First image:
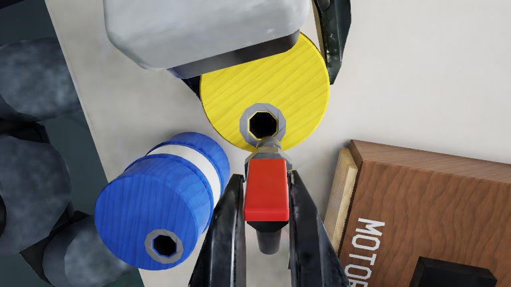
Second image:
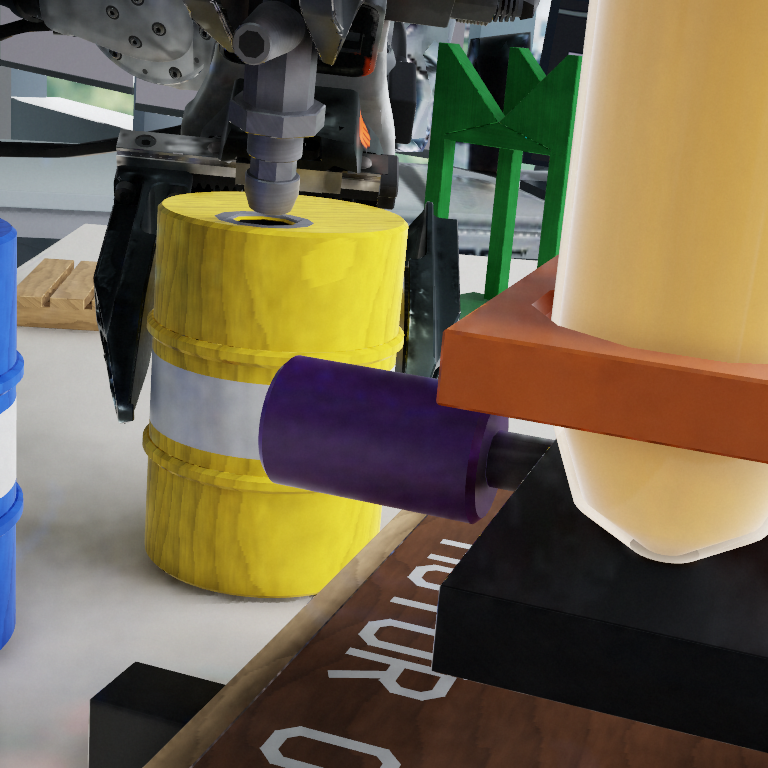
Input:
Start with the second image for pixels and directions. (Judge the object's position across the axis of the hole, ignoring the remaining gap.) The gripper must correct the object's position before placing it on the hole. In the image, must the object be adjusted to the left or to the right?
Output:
To the left

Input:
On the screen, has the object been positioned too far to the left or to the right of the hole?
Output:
It has been positioned too far to the right.

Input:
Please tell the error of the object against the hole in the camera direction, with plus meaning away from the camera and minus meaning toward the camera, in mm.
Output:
-8 mm

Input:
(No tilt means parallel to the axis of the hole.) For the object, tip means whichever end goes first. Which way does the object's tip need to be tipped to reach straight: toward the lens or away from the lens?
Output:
Toward the lens, by 12.0°.

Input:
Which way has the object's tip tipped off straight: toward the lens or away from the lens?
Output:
Away from the lens, by 12.0°.

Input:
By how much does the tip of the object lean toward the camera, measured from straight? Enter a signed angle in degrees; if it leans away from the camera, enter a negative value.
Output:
-12.0°
